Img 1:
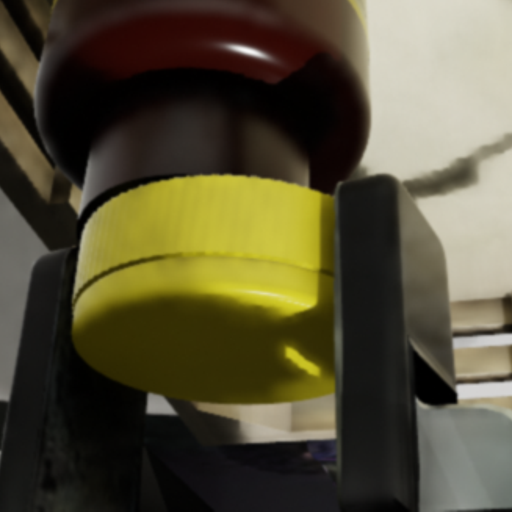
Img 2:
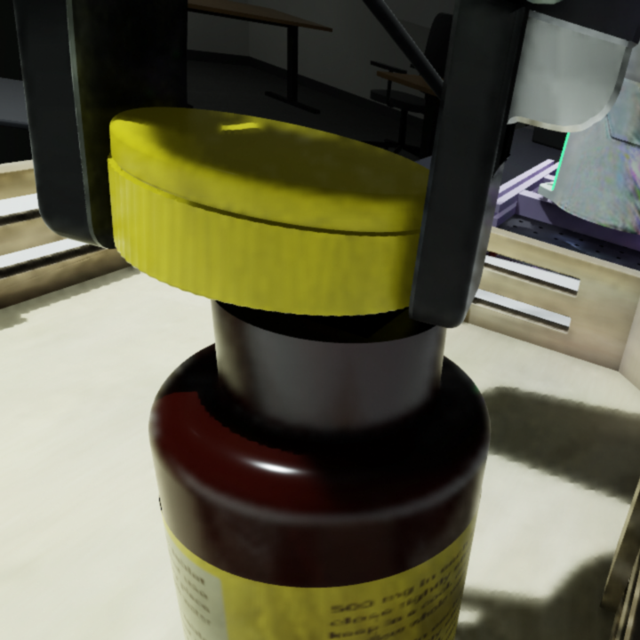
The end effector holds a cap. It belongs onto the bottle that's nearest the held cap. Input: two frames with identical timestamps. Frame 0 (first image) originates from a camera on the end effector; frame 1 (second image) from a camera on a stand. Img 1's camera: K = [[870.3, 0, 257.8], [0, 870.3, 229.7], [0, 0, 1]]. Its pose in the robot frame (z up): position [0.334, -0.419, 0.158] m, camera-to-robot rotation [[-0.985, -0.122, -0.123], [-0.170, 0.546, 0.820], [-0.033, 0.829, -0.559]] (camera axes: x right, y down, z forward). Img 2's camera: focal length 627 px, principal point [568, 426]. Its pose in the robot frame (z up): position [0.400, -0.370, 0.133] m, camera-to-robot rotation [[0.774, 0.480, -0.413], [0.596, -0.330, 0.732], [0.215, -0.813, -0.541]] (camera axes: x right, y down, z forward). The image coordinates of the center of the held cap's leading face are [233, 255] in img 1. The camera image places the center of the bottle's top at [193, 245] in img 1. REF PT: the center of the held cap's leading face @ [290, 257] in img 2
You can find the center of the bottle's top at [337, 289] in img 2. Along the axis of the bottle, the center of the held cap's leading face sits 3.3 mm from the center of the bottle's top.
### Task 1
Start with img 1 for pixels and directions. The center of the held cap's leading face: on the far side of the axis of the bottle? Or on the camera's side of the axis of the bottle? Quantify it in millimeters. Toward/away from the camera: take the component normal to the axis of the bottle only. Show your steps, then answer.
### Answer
Img 1: leading end at [233, 255], bottle at [193, 245]
Img 2: leading end at [290, 257], bottle at [337, 289]
Let g be the gap along the axis, d the offset away from img 1's camera, and s the offset to the right in img 1
s ≈ 5.6 mm
In img 1 it looks 0.9 mm out along the axis: 0.84 g + 0.54 d - 0.01 s = 0.9
In img 2 it looks -6.2 mm across the axis (right is positive): 0.75 d - 0.66 s = -6.2
Solving: g = 3.3 mm, d = -3.3 mm
Answer: camera's side, 3.3 mm
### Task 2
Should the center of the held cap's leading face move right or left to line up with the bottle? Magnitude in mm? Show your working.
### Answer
Leading end at [233, 255], bottle at [193, 245]
Gap along the axis ≈ 3.3 mm
Pushed straight on, it lands at [234, 234]
Its miss has a component of 41.1 px right
Scale that way ≈ 7.31 px/mm
Offset = 41.1 / 7.31 = 5.6 mm
Answer: left, 5.6 mm
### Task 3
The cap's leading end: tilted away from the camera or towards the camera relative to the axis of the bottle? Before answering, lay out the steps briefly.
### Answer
If it were straight, the cap would be seen about 58° from end-on
It's seen about 62° from end-on
Its rear end leans 62 - 58 = 4° away from the camera, so its leading end points towards the camera
Answer: towards
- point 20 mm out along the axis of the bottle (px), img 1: [181, 378]
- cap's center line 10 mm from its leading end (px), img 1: [229, 324]
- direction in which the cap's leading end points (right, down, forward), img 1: [0.04, -0.87, 0.49]
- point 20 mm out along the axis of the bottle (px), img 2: [339, 142]
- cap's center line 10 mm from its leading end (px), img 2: [293, 183]
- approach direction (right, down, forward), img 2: [-0.22, 0.81, 0.54]
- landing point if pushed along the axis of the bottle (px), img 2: [291, 279]
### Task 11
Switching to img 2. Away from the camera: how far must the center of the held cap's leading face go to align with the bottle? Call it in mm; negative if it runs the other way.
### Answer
-2.3
